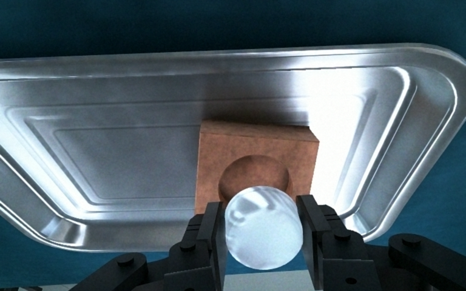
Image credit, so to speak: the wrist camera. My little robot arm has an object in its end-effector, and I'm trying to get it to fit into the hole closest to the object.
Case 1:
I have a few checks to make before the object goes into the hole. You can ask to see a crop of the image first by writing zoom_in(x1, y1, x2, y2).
zoom_in(170, 130, 320, 280)
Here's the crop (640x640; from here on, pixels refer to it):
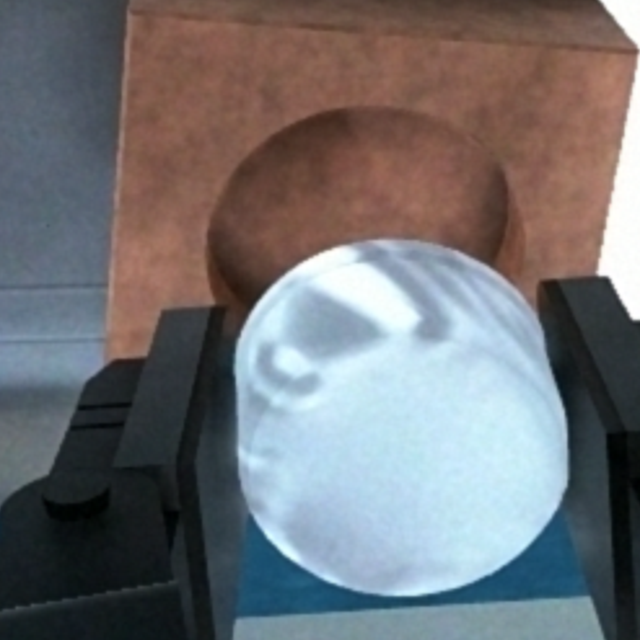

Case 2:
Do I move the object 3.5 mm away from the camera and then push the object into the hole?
Not yet. That move goes the wrong way. Swing the object's back end 4° right, pivoting on its leading end. Move the object 3.5 mm towards the camera. Then push it straight in.

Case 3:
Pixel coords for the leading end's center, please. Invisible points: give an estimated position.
(390,371)

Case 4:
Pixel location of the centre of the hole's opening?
(365,253)

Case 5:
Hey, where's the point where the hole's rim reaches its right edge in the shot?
(524,220)

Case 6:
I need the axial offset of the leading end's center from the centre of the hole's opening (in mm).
19.9 mm

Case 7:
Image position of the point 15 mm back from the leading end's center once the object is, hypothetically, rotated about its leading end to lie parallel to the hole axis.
(408,456)

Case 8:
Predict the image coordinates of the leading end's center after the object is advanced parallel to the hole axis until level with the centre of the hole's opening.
(371,279)
